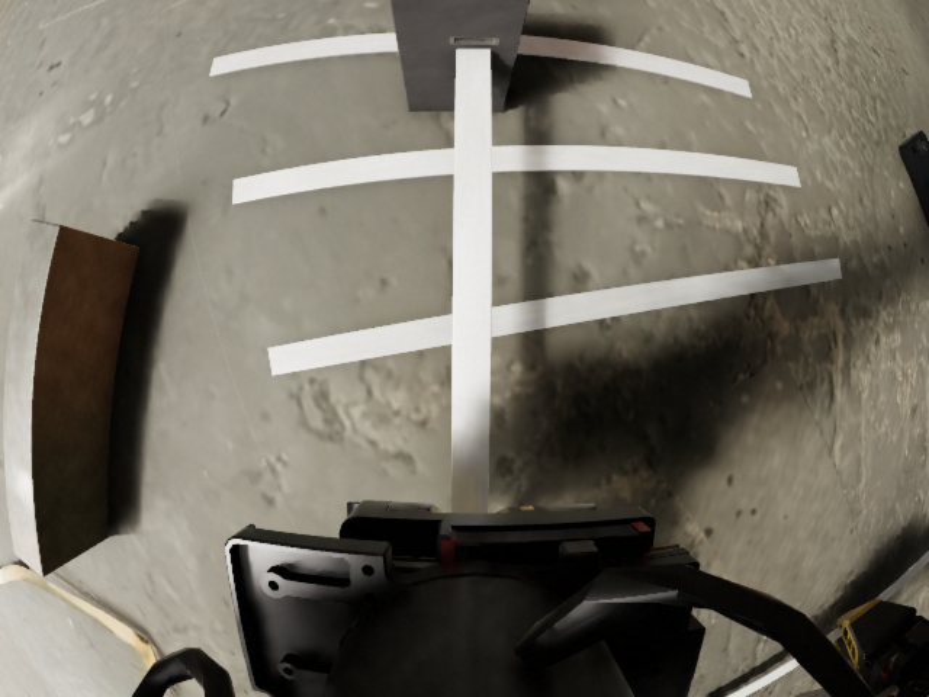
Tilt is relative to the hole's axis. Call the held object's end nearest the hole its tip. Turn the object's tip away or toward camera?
away

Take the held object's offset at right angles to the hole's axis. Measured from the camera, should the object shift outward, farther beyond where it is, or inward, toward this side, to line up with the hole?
Inward

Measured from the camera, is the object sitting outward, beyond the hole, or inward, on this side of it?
Outward

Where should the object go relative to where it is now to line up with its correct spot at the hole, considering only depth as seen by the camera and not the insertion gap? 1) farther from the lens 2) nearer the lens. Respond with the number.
2
